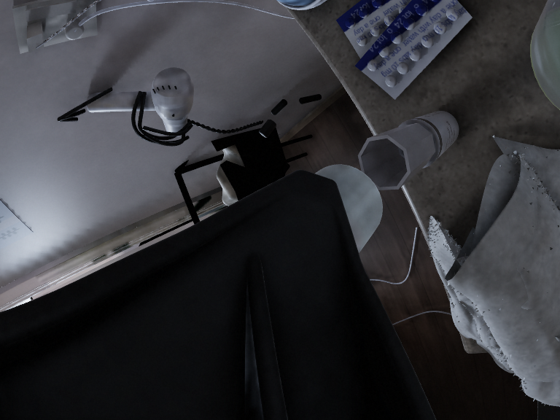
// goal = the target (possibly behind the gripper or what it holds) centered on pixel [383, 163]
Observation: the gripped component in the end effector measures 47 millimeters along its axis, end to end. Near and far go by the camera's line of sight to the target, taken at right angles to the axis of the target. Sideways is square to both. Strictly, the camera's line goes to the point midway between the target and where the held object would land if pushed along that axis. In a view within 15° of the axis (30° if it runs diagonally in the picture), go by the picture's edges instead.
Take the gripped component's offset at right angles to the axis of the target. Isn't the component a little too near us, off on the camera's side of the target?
No

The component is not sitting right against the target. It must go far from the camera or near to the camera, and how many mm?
Near to the camera, by 9 mm.
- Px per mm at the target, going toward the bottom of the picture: 2.4
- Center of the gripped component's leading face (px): (346,200)

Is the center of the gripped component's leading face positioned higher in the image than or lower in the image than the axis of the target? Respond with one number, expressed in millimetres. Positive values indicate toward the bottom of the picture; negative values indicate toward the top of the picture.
5

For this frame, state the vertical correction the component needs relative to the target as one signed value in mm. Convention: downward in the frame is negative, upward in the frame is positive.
+5 mm
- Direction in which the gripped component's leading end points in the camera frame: [0.61, -0.44, 0.66]
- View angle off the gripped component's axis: 37°

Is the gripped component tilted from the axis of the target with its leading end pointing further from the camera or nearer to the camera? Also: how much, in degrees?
3° further
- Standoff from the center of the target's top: 23 mm
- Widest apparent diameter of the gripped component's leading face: 78 px
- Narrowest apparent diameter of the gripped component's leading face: 62 px
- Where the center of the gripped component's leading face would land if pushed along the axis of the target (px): (373,182)
